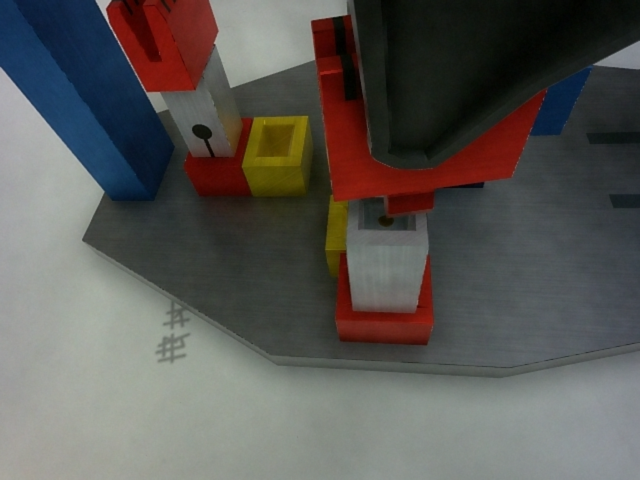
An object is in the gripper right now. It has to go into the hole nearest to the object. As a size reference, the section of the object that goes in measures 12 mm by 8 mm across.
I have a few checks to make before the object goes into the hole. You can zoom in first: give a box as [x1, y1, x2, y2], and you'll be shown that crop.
[330, 80, 510, 260]
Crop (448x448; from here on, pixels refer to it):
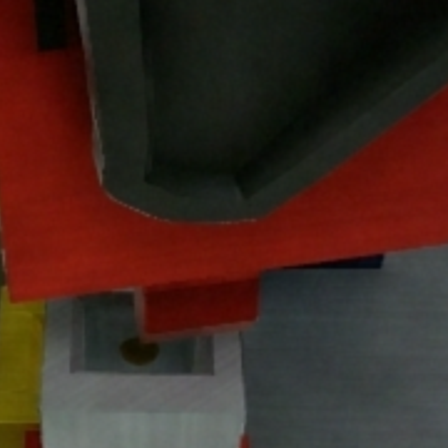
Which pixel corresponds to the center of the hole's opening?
(141, 332)
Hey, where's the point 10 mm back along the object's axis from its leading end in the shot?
(198, 263)
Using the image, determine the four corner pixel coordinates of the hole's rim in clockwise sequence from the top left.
(78, 295), (205, 295), (208, 371), (74, 369)
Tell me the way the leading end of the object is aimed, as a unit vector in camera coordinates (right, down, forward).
[0.10, 0.56, 0.82]
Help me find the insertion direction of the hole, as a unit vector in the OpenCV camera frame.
[0.11, 0.55, 0.83]
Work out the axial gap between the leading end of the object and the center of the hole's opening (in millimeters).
1
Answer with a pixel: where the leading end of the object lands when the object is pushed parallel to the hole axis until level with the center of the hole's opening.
(191, 326)
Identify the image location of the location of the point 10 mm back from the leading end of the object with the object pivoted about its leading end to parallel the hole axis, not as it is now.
(197, 264)
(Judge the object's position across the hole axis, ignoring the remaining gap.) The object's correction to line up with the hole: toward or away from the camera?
Toward
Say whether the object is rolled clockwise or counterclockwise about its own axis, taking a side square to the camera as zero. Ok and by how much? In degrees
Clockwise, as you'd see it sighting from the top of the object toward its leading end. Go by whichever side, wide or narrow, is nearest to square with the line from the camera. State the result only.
16.9 degrees counterclockwise
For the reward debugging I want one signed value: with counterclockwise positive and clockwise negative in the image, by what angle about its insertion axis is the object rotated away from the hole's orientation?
10.6°
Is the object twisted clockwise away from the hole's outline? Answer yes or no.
No
